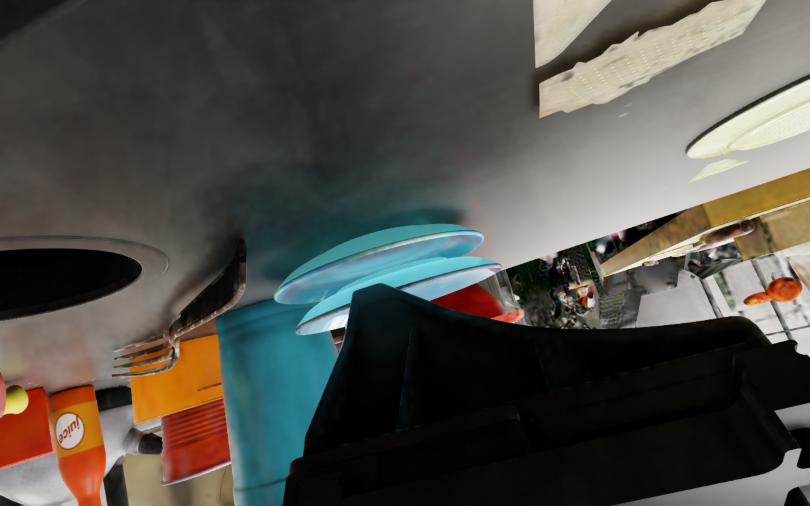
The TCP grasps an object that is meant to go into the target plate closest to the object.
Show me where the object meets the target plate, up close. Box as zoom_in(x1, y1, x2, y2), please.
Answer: zoom_in(180, 66, 620, 506)
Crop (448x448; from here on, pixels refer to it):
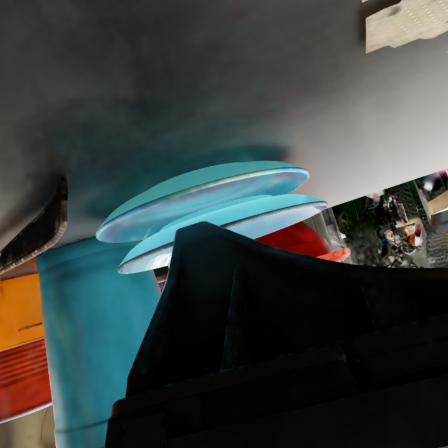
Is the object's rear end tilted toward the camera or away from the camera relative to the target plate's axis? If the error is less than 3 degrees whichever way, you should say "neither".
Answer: neither
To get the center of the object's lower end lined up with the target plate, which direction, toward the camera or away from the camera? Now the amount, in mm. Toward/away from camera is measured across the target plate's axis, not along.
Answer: Hard to tell from this view: probably between 10.0 mm toward and 3.0 mm away. I'd look again from closer, or from another side.
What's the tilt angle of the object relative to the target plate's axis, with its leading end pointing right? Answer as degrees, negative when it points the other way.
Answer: -1
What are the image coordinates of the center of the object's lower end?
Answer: [216, 214]
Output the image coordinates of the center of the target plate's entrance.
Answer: [205, 209]
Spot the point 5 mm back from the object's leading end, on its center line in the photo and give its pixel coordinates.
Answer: [219, 225]
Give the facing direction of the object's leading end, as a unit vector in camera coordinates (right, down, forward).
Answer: [-0.30, -0.94, 0.18]
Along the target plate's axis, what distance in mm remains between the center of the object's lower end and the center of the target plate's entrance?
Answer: 3.0 mm
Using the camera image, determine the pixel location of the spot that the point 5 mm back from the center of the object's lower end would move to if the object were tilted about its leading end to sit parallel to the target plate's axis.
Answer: [219, 225]
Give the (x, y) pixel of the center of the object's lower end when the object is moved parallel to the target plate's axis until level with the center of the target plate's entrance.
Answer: [214, 208]
